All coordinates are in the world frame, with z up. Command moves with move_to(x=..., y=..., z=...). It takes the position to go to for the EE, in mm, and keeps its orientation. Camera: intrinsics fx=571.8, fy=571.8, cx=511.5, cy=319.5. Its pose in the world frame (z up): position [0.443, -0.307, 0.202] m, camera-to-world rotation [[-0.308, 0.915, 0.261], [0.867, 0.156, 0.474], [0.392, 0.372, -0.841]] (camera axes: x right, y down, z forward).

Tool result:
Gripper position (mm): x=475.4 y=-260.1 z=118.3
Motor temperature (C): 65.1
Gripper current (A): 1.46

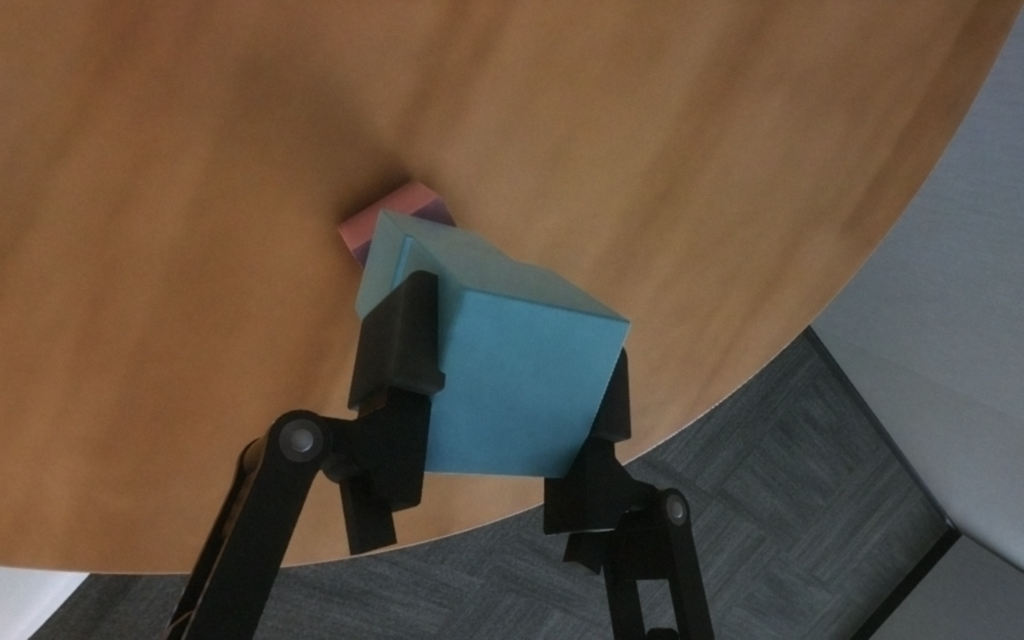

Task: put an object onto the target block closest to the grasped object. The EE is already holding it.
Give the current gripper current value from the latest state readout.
1.46 A
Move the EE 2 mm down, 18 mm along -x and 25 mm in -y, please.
move_to(x=457.4, y=-285.1, z=116.3)
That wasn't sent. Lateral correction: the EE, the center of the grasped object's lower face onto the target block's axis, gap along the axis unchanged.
move_to(x=481.1, y=-252.6, z=118.3)
